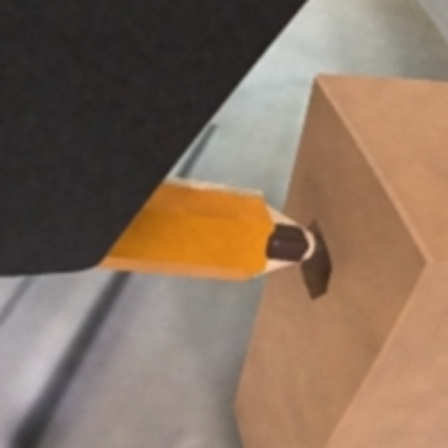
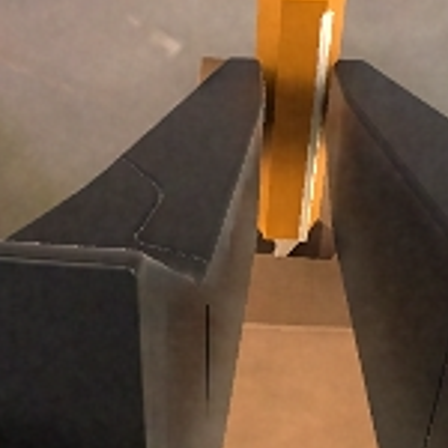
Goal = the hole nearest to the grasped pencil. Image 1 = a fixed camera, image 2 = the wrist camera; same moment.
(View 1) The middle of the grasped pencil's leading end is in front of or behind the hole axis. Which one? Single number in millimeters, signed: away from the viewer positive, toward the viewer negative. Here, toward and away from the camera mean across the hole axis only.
-9.0
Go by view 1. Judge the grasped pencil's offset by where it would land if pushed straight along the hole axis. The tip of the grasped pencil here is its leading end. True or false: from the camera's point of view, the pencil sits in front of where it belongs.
True
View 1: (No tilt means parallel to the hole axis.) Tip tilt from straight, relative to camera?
13° away from the camera.
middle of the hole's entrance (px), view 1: x=314, y=261
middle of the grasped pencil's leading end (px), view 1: x=324, y=247
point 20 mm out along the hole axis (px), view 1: x=170, y=271
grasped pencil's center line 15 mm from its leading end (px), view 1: x=212, y=234
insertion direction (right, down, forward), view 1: [0.98, -0.06, 0.21]
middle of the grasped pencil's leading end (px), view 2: x=279, y=257
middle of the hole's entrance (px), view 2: x=307, y=240
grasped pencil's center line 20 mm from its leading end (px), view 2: x=287, y=169
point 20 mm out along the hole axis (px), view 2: x=321, y=132
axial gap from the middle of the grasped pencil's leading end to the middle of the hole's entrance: 2.1 mm
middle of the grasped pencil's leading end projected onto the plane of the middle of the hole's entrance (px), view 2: x=278, y=268
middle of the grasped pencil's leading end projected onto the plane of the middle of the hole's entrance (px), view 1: x=340, y=246
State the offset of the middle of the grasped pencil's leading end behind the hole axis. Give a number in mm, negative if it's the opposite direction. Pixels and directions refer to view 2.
-8.2
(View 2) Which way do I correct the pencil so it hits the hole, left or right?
right
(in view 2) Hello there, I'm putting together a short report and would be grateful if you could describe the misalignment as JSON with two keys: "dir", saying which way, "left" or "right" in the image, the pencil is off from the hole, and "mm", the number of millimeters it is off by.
{"dir": "left", "mm": 3.9}
